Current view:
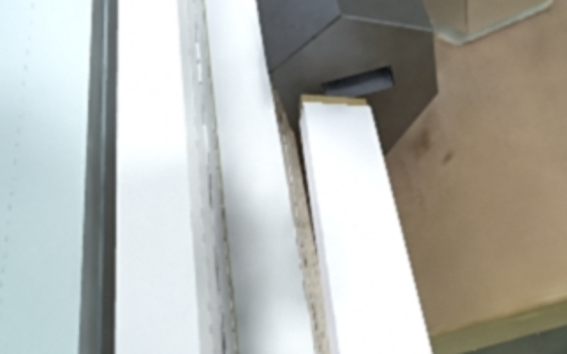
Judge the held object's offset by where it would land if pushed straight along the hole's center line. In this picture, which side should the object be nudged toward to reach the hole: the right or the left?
It should be nudged toward the right.
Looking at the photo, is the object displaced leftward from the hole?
Yes
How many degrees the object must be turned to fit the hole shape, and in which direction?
23° counterclockwise
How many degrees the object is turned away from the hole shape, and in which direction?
23° clockwise
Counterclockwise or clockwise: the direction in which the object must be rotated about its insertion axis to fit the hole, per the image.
counterclockwise
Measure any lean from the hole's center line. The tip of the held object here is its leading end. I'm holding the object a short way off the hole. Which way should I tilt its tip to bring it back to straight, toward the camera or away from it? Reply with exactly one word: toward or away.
toward
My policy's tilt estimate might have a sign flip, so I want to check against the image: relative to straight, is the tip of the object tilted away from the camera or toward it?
The tip is tilted away from the camera.
